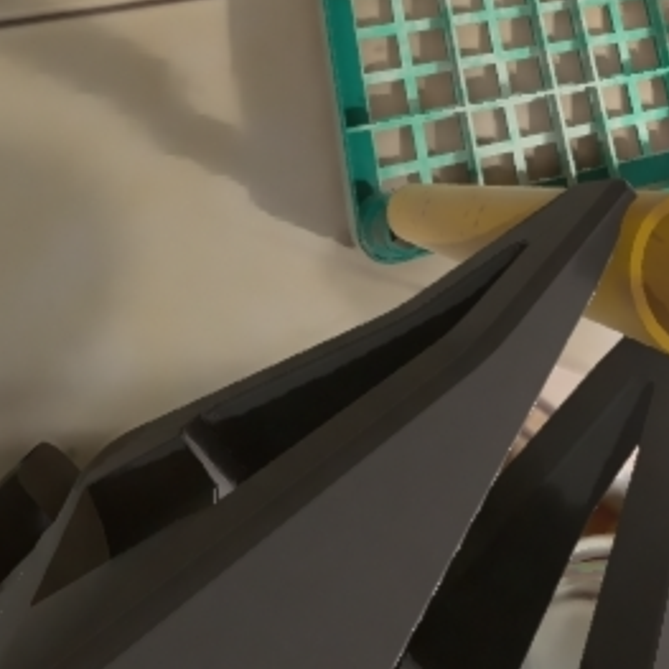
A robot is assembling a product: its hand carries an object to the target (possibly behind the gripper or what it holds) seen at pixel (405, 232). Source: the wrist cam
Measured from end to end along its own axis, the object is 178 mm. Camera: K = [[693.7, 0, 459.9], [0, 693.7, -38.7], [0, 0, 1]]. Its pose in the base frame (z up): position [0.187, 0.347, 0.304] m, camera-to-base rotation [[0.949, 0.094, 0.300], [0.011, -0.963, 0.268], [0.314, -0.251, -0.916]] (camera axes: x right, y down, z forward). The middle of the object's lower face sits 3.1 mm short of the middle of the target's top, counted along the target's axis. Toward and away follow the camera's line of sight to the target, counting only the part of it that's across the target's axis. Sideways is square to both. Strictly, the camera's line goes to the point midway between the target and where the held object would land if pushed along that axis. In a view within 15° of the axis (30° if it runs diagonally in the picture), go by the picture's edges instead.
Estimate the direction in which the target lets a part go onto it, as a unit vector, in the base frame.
[0.00, 0.00, -1.00]

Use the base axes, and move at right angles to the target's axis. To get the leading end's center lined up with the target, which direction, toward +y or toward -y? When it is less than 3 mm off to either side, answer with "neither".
-y

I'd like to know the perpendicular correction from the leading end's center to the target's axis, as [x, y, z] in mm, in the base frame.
[-1.9, -7.3, 0.0]

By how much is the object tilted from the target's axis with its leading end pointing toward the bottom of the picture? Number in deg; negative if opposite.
1

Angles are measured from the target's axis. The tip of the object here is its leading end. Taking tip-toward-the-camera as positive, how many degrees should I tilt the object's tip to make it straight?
4 degrees

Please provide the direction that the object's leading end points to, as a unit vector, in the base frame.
[0.06, -0.03, -1.00]
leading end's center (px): (413, 211)
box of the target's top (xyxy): [384, 209, 426, 256]
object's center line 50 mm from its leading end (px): (447, 219)
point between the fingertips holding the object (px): (659, 239)
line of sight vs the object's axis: 12°
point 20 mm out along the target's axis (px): (420, 239)
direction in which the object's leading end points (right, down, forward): [-0.26, 0.29, 0.92]
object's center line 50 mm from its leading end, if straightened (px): (456, 225)
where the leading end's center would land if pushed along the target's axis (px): (411, 211)
